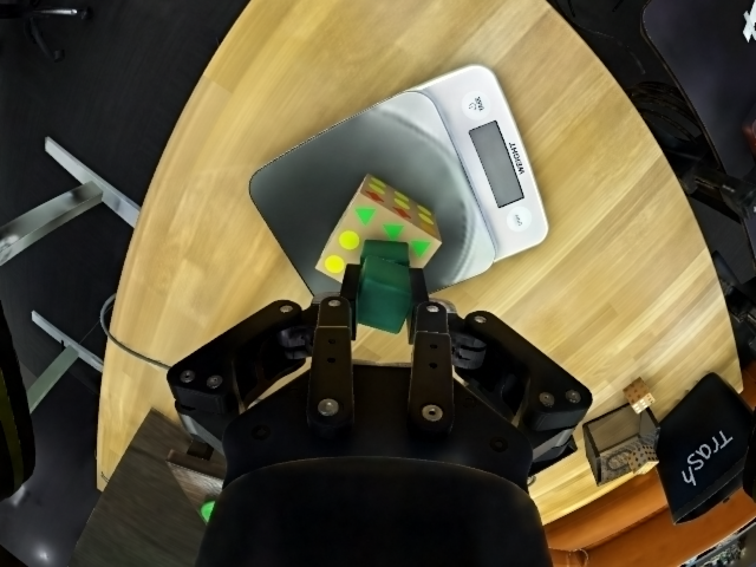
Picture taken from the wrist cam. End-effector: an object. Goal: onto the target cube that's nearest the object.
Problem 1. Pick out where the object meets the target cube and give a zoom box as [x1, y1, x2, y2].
[330, 220, 450, 340]
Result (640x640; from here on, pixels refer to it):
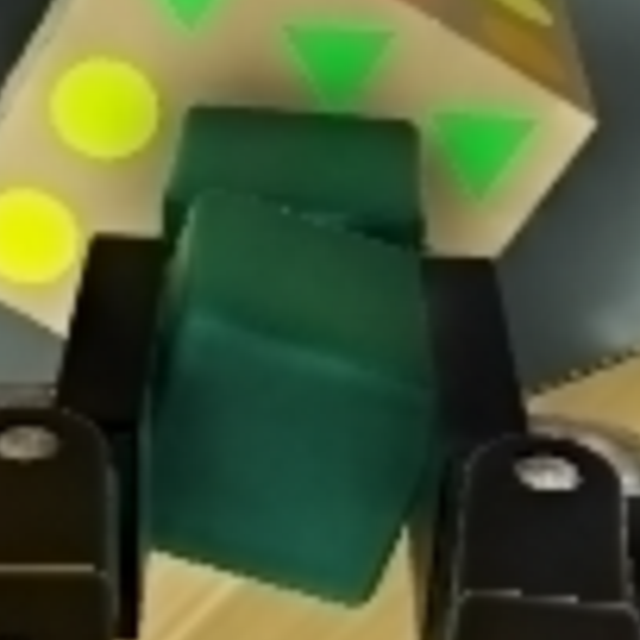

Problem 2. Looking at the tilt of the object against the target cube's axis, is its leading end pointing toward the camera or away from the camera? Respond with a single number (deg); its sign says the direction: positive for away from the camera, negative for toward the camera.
0

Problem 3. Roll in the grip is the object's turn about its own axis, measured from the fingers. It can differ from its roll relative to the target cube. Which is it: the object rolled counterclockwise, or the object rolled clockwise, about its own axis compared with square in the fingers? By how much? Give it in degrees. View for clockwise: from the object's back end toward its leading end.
Clockwise, 16°

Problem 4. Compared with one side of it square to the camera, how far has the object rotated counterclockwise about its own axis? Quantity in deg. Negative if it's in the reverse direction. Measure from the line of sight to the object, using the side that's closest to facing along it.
-18

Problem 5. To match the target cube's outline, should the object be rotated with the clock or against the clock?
against

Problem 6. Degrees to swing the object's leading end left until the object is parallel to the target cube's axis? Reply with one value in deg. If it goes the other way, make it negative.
-2

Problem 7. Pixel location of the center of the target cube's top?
(285, 324)

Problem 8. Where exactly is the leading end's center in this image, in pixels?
(283, 326)

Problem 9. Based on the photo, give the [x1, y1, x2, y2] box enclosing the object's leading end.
[122, 176, 452, 464]

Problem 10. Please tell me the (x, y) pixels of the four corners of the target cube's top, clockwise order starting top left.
(161, 198), (425, 219), (400, 441), (153, 422)

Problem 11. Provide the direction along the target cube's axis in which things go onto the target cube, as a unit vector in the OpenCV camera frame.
[0.06, -0.49, 0.87]

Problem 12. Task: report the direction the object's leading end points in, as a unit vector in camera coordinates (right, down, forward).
[0.02, -0.50, 0.87]

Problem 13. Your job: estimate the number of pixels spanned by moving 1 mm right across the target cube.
10.1

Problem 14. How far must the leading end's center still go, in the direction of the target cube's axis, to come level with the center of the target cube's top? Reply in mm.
0.5 mm

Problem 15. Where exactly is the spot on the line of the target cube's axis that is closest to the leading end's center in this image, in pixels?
(284, 326)

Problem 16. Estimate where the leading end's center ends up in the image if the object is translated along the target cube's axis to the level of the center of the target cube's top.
(284, 324)
